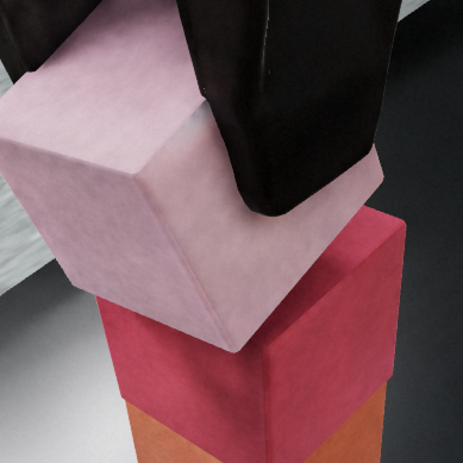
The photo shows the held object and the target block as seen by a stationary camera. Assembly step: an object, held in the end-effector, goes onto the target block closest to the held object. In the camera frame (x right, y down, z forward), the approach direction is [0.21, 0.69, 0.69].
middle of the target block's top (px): (241, 240)
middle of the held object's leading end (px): (220, 236)
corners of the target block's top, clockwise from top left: (82, 258), (226, 151), (412, 219), (260, 352)
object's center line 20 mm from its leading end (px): (170, 136)
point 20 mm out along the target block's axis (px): (232, 130)
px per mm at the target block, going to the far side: 3.9
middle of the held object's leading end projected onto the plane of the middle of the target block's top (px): (223, 269)
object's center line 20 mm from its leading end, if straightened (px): (208, 120)
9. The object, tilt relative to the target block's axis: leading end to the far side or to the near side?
far side
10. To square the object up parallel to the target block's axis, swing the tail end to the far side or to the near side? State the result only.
far side
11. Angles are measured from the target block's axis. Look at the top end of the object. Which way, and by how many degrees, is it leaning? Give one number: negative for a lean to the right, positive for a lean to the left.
+15°
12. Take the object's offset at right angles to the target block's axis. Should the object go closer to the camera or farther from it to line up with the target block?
Farther
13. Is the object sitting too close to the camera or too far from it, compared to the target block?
Too close
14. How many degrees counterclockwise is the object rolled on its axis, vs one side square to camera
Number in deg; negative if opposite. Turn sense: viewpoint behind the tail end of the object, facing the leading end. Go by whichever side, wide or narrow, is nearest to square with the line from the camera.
33
